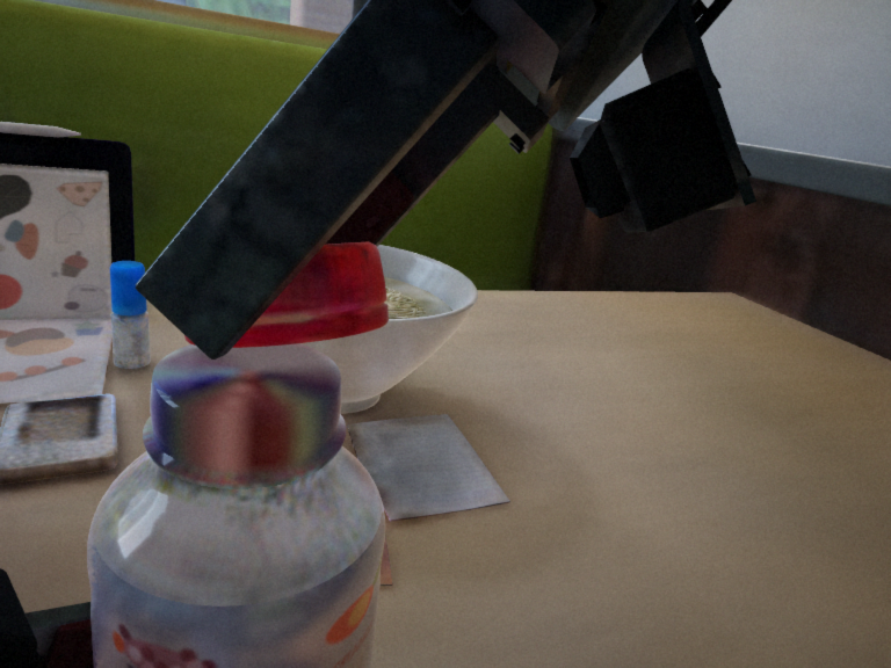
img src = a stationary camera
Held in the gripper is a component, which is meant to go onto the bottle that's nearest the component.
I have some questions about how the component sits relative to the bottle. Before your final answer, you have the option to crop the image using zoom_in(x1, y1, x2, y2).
zoom_in(10, 70, 470, 530)
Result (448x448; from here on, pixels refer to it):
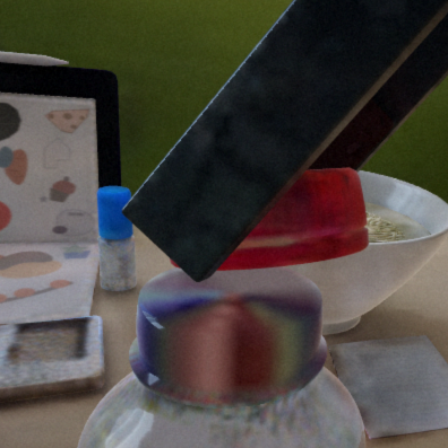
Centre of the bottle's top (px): [234, 293]
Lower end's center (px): [273, 253]
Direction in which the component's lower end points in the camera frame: [0.06, 0.99, 0.16]
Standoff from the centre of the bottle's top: 6.3 mm
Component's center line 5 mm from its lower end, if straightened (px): [274, 231]
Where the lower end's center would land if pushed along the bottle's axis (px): [271, 279]
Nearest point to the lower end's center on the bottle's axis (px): [235, 265]
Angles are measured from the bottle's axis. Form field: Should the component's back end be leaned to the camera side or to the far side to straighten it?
The back end should be leaned 14.7° to the camera side.
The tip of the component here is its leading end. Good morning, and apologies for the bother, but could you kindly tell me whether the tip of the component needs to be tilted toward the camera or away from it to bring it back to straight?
Away
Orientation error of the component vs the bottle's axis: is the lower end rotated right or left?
Right
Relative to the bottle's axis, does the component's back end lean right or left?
Left
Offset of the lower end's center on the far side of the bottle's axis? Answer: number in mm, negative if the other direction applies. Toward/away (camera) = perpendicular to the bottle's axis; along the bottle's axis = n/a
7.4
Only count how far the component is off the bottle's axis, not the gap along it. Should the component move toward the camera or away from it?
toward
